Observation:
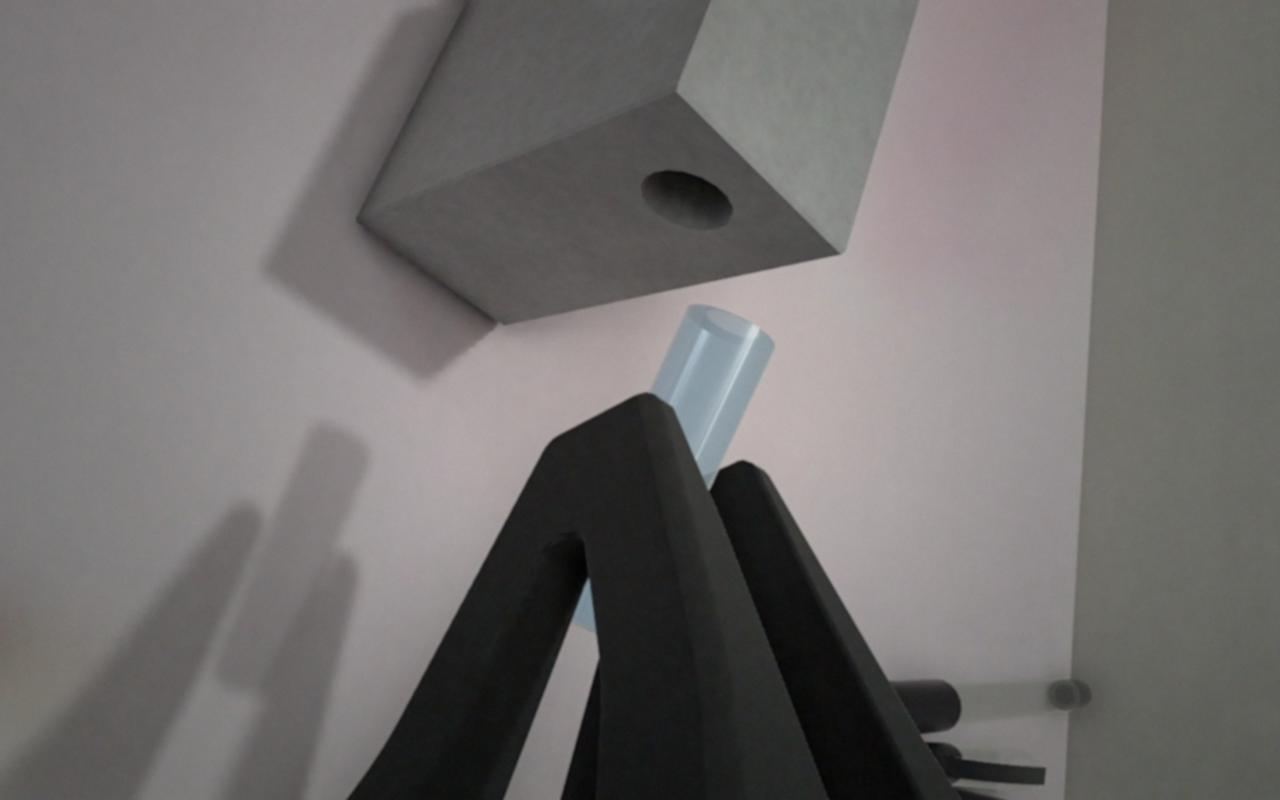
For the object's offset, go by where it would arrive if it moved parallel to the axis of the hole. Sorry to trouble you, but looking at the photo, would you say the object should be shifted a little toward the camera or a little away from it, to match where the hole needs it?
away
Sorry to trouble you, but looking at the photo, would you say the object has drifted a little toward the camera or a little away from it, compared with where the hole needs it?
toward
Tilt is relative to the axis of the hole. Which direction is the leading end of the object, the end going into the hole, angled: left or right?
right
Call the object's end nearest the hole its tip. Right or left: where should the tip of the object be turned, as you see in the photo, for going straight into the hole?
left
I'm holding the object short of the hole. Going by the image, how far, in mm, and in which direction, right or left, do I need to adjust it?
9 mm, left
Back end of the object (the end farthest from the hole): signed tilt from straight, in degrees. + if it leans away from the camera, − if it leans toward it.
10.1°
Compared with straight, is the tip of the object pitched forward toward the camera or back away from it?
The tip is pitched forward toward the camera.
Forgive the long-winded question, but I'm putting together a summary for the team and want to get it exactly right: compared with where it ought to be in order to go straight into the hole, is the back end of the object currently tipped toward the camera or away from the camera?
Away
